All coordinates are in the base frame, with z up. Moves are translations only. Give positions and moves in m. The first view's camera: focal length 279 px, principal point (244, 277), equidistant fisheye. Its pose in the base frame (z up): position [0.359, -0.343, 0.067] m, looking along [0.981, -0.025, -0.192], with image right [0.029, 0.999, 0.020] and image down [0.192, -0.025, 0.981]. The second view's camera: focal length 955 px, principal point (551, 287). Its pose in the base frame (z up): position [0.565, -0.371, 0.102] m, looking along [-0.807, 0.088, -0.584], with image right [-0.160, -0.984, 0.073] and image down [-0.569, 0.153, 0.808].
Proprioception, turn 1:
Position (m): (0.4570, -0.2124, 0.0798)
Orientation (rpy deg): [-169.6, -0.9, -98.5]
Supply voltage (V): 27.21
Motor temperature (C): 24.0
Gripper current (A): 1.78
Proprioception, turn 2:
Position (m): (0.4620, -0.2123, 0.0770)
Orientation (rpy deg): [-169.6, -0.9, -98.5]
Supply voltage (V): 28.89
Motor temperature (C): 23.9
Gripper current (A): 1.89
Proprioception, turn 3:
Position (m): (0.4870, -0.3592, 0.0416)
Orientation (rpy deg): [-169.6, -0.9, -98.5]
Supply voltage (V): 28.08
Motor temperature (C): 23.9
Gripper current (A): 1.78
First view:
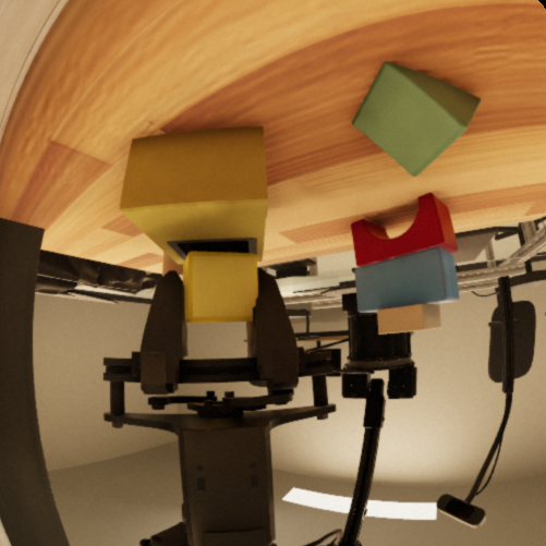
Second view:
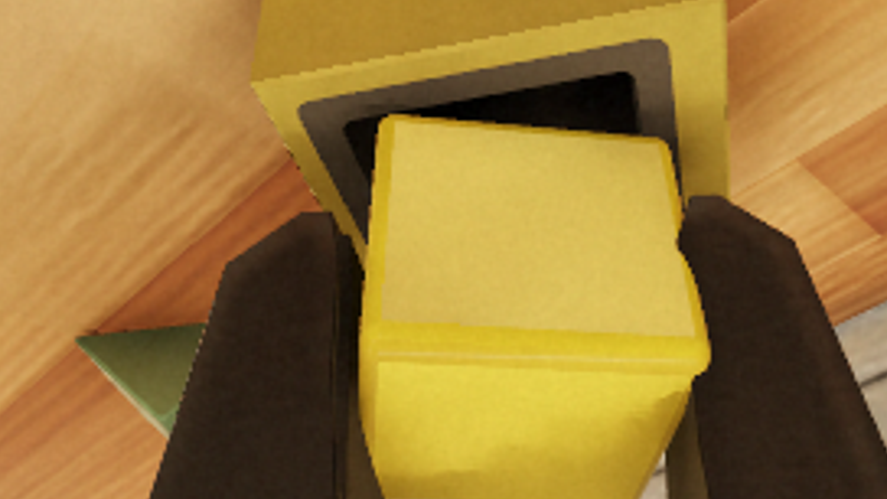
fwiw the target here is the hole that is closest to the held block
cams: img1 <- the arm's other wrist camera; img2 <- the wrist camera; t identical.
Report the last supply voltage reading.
28.08 V
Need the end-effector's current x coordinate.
0.4870
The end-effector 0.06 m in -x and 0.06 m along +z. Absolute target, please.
(0.4270, -0.3592, 0.1016)
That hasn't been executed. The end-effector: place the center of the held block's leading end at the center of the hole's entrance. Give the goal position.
(0.4873, -0.3598, 0.0385)
